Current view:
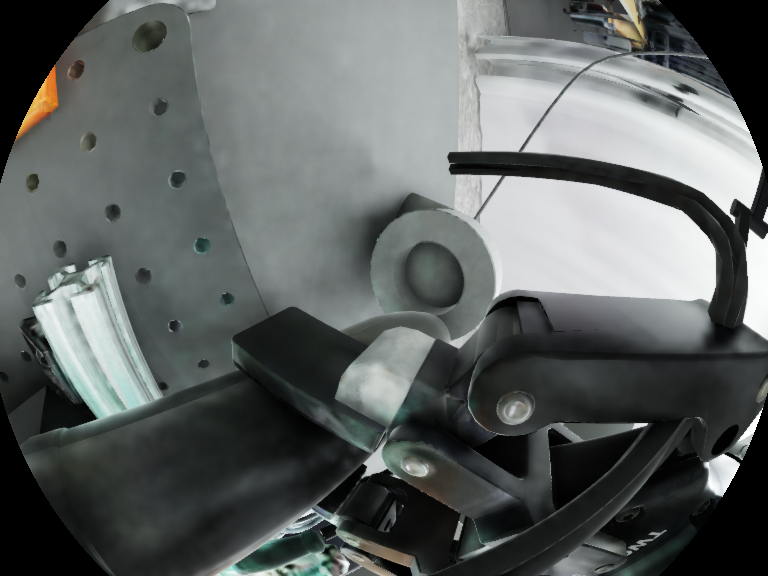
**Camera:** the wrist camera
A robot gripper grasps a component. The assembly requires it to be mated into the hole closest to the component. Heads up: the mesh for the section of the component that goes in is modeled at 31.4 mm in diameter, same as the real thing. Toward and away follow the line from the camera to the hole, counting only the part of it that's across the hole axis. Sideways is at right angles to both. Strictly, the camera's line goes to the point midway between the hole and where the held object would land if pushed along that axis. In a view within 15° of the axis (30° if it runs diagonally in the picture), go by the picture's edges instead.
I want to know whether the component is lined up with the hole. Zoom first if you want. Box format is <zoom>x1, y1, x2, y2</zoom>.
<zoom>220, 120, 600, 500</zoom>
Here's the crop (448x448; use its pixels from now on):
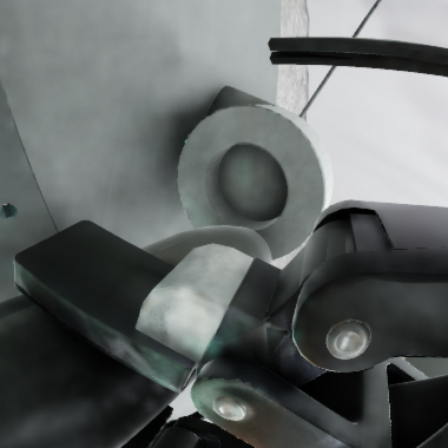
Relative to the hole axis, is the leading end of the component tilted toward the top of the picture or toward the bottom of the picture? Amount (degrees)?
5.0° down
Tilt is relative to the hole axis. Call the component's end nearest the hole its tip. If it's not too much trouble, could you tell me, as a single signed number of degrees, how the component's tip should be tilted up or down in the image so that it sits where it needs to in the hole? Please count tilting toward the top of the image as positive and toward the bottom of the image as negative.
+5.0°
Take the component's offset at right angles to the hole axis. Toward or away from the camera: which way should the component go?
Toward the camera
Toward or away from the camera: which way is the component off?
Away from the camera
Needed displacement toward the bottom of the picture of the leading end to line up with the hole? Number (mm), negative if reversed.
-22
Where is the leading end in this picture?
(244, 255)
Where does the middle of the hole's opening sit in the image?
(244, 187)
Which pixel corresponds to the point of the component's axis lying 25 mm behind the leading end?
(214, 277)
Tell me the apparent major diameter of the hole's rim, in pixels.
91
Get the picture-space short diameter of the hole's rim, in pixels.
80
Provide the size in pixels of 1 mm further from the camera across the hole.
2.2
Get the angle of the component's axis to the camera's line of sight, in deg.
31.5
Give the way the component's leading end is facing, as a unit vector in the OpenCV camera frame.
[0.55, -0.16, 0.82]
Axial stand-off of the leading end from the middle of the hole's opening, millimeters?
6 mm
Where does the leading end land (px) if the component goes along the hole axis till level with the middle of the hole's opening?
(250, 249)
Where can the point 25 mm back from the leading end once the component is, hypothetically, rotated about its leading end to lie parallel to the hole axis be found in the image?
(215, 284)
